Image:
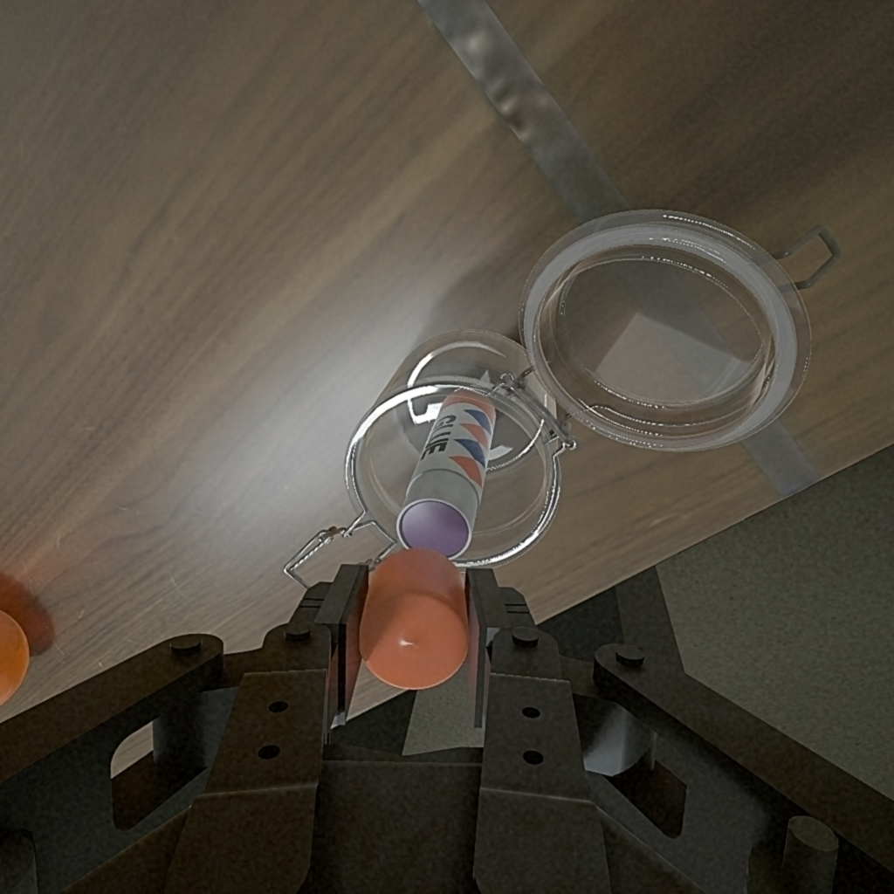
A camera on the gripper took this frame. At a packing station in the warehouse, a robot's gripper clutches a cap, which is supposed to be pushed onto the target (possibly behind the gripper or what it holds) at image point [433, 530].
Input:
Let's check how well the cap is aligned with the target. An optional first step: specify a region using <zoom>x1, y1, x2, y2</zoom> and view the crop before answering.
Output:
<zoom>280, 450, 550, 720</zoom>
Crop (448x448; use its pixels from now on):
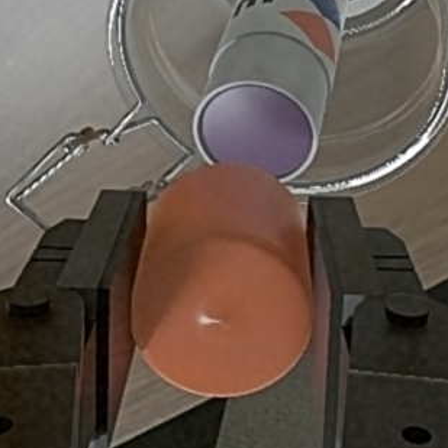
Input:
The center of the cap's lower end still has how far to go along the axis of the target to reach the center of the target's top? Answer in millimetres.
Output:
30.5 mm
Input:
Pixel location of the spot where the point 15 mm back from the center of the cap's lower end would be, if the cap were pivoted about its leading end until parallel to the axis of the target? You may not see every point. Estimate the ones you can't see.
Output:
[208, 301]
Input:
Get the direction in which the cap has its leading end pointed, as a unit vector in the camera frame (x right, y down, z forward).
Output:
[-0.02, -0.23, 0.97]
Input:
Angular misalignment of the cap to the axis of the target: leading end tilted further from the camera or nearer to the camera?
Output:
further
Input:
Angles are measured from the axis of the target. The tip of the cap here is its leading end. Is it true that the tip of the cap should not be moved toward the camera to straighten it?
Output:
No
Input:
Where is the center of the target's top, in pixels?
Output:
[254, 134]
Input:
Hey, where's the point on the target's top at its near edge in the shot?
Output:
[269, 83]
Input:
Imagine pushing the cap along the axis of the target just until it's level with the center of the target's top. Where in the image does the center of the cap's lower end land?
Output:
[256, 134]
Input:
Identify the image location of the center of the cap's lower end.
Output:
[226, 237]
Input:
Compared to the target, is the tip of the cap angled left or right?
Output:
Left.
